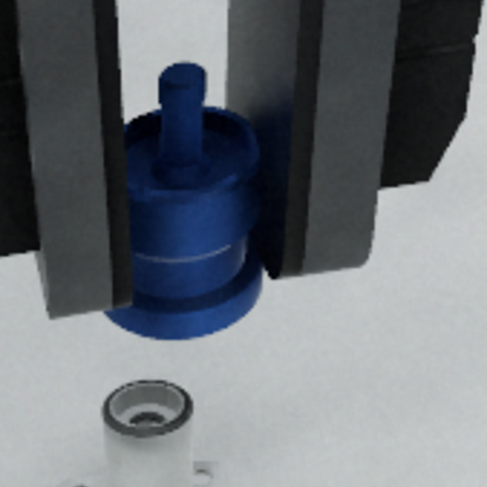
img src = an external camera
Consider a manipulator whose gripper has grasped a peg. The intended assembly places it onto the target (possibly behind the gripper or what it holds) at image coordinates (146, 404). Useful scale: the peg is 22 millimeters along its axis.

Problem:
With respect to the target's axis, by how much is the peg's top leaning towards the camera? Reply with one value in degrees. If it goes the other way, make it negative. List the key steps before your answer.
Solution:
If it were straight, the peg would be seen about 56° from end-on
It's seen about 49° from end-on
Its top leans 56 - 49 = 7° towards the camera, so its lower end points away from the camera
So: +7
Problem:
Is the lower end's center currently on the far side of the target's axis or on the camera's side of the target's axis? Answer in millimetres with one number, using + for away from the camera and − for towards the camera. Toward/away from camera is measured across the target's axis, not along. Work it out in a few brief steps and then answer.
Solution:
Lower end at (177, 289), target at (146, 404)
Gap along the axis ≈ 11.0 mm
Pushed straight on, it lands at (178, 387)
Its miss has a component of 15.2 px away from the camera
Scale that way ≈ 6.46 px/mm
Offset = 15.2 / 6.46 = 2.4 mm
So: +2.4
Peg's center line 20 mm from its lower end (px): (182, 95)
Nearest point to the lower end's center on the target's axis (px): (144, 307)
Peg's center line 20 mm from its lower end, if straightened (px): (176, 79)
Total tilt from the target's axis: 8°
